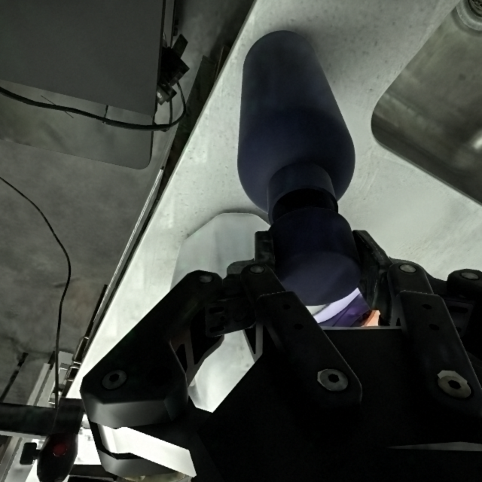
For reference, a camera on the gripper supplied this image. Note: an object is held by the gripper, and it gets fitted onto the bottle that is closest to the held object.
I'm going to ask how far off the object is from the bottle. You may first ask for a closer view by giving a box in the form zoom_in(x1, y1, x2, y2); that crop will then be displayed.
zoom_in(250, 160, 390, 300)
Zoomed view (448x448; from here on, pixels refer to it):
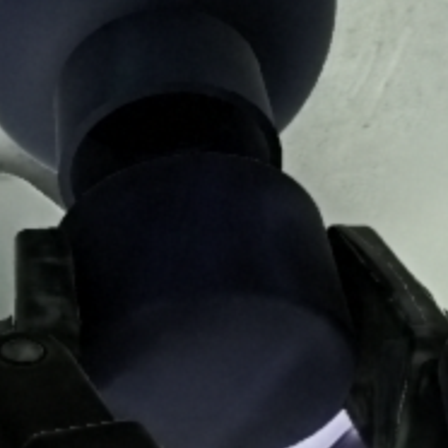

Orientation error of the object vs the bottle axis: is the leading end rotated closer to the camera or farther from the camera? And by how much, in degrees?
3.1° closer

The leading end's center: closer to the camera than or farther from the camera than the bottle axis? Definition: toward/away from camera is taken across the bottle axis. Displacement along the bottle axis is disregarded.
Farther

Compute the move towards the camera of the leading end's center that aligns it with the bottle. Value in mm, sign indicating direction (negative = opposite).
4.0

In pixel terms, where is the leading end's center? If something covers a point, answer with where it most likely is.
x=184, y=249

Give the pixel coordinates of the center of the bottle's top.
x=169, y=173

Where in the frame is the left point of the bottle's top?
x=58, y=192

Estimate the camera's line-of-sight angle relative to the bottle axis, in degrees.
40.5

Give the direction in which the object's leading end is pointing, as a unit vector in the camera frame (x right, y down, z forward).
[0.01, -0.74, 0.68]

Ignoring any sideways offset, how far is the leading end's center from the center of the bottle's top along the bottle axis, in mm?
14.2 mm

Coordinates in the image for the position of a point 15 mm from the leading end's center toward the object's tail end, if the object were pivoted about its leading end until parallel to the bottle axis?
x=196, y=320

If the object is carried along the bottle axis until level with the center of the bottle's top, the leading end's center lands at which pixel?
x=174, y=191

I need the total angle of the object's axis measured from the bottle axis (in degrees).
3.1
